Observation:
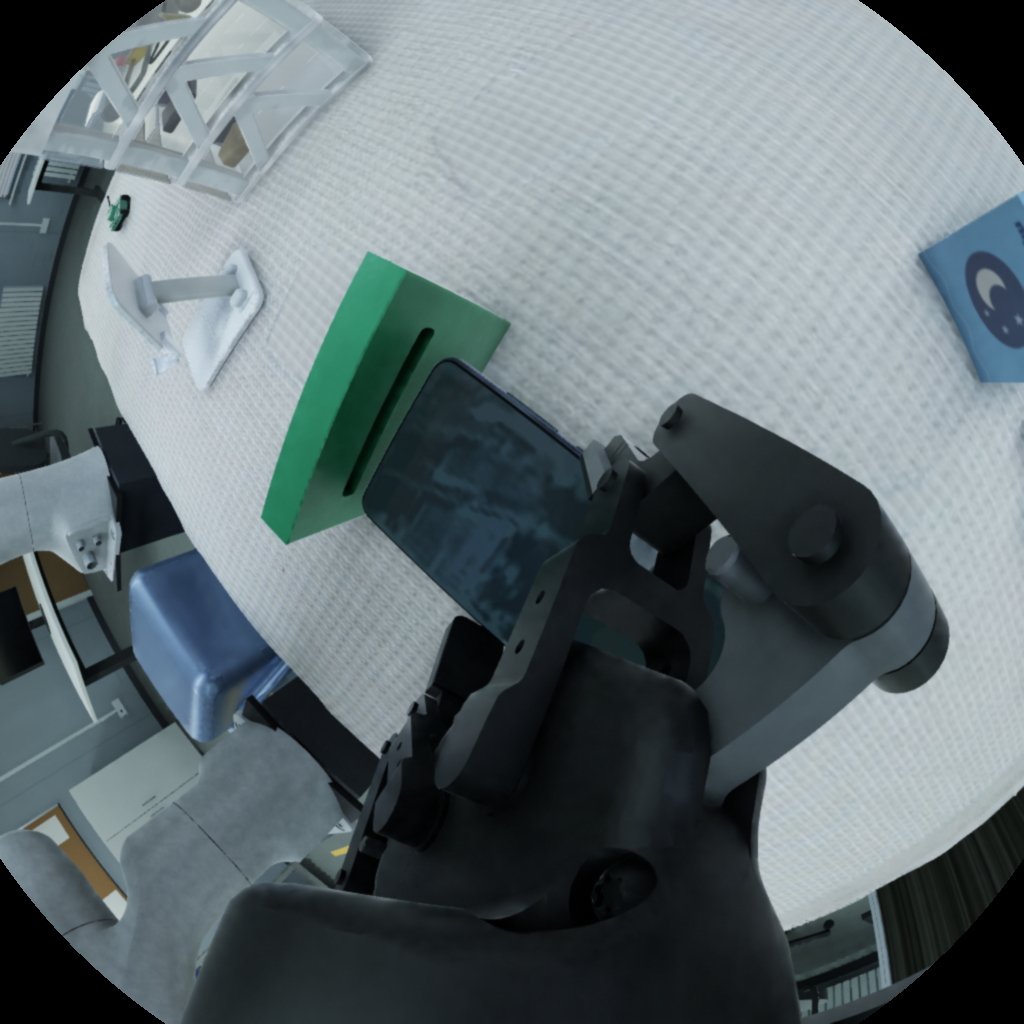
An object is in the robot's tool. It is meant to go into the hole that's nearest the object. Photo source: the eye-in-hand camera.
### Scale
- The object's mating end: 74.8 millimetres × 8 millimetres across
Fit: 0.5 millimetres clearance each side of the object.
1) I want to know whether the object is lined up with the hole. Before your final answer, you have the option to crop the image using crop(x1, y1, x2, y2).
crop(170, 210, 570, 610)
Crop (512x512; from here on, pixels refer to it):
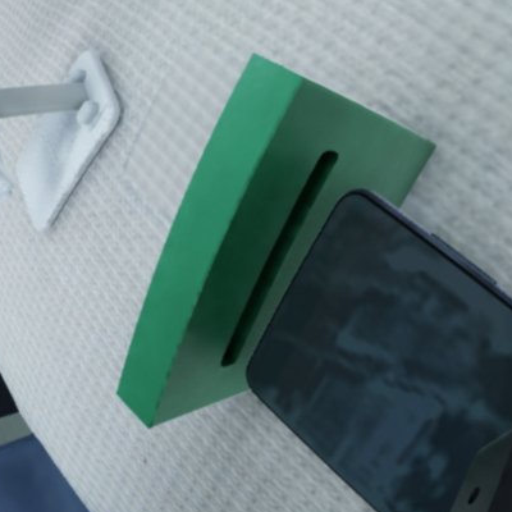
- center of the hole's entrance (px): [273, 265]
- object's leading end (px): [292, 284]
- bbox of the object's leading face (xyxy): [243, 188, 350, 367]
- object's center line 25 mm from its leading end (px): [349, 334]
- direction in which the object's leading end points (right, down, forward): [-0.75, -0.64, 0.18]
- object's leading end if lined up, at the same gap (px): [286, 275]
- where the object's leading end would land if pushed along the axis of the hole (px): [279, 274]
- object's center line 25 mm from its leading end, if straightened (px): [353, 331]
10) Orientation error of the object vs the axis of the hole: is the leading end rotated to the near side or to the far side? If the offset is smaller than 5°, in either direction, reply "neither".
neither
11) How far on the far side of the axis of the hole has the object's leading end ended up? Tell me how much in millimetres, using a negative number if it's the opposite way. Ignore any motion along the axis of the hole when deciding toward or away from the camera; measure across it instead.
6.9
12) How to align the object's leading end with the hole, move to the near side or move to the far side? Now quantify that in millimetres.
near side, 6.9 mm
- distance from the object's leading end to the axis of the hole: 7.0 mm
